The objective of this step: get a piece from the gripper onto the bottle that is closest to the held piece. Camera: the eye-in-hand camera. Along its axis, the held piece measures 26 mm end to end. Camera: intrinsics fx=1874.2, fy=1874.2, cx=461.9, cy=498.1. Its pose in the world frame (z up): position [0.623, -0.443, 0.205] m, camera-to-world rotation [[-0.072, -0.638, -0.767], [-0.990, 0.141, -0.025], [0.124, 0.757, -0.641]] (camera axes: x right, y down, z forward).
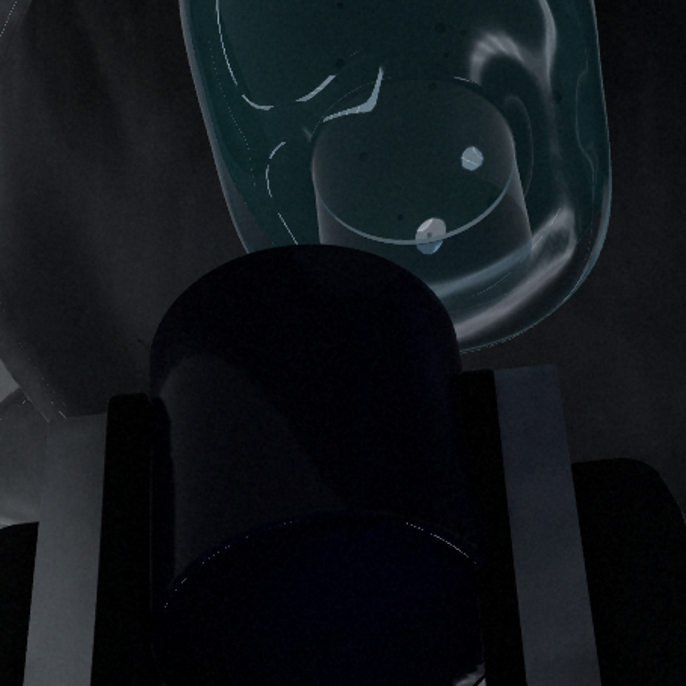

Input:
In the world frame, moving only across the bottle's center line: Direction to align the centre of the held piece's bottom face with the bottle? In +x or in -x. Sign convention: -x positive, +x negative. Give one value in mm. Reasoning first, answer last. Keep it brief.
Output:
Move right ≈ 9.8 mm, along [-0.02, -1.00, 0.00]
Move away from the camera ≈ -6.9 mm, along [-1.00, 0.02, 0.00]
x: 9.8 × -0.02 + -6.9 × -1.0 = 6.7 mm
Answer: -6.7

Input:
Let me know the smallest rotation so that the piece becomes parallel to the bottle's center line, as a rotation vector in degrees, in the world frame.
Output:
[0, -3, 0]

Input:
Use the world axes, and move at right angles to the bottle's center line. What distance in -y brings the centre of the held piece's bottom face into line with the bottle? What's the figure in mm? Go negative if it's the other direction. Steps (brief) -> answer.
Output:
Move right ≈ 9.8 mm, along [-0.02, -1.00, 0.00]
Move away from the camera ≈ -6.9 mm, along [-1.00, 0.02, 0.00]
y: 9.8 × -1.0 + -6.9 × 0.02 = -9.9 mm
Answer: 9.9

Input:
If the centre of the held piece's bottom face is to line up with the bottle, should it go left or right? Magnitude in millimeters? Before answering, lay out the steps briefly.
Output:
Leading end at (304,362), bottle at (412,162)
Gap along the axis ≈ 12.4 mm
Pushed straight on, it lands at (293,248)
Its miss has a component of 129.0 px left
Scale that way ≈ 13.21 px/mm
Offset = 129.0 / 13.21 = 9.8 mm
Answer: 9.8 mm right

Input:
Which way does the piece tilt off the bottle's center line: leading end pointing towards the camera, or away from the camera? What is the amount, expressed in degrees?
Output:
3° away

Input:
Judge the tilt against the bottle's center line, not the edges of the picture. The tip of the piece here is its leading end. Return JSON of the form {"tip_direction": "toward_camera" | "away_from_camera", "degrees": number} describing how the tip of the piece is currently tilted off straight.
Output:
{"tip_direction": "away_from_camera", "degrees": 3}

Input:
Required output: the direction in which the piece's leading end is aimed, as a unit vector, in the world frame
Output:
[-0.05, 0.01, -1.00]

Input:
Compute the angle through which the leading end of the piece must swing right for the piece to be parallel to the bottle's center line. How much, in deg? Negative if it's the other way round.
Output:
0

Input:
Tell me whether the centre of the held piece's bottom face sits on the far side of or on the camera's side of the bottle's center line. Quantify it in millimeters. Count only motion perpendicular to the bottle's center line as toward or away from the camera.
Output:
6.9 mm to the far side

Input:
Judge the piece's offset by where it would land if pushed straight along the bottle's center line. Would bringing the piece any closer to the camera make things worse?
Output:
No
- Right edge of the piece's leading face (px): (457,341)
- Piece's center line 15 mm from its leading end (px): (320,511)
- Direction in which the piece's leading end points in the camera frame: [-0.13, -0.72, 0.68]
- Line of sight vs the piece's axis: 42°
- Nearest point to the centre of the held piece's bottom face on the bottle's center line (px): (431,275)
